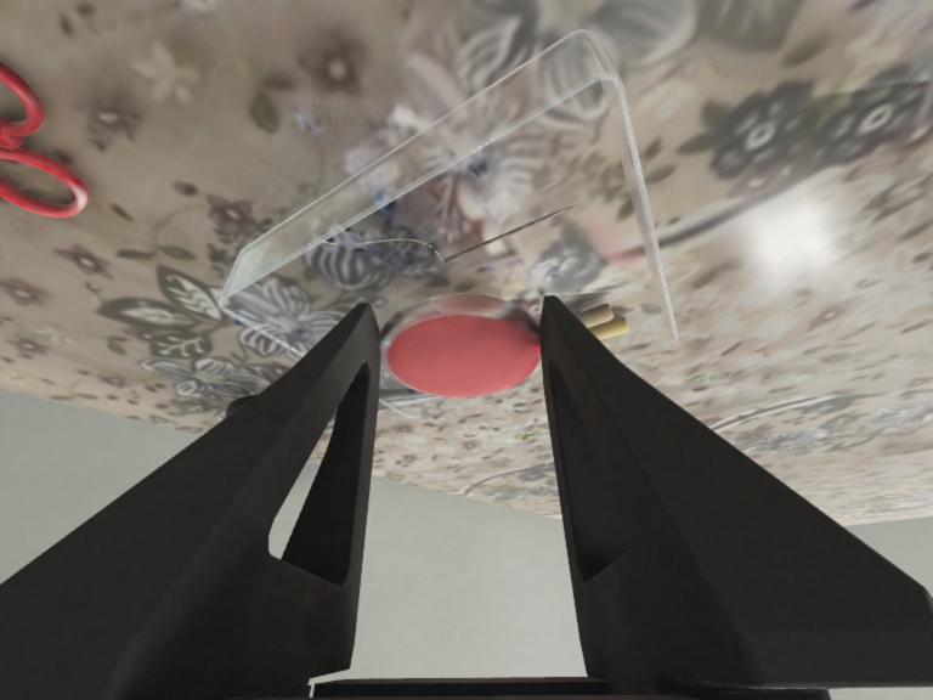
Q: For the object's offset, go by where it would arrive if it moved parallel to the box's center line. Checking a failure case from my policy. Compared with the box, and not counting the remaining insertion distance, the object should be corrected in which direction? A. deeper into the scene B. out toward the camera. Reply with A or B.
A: B
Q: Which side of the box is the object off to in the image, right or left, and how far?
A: Left, 1.3 mm
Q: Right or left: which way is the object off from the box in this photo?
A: It's off to the left.
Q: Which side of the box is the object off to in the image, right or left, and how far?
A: Left, 1.3 mm
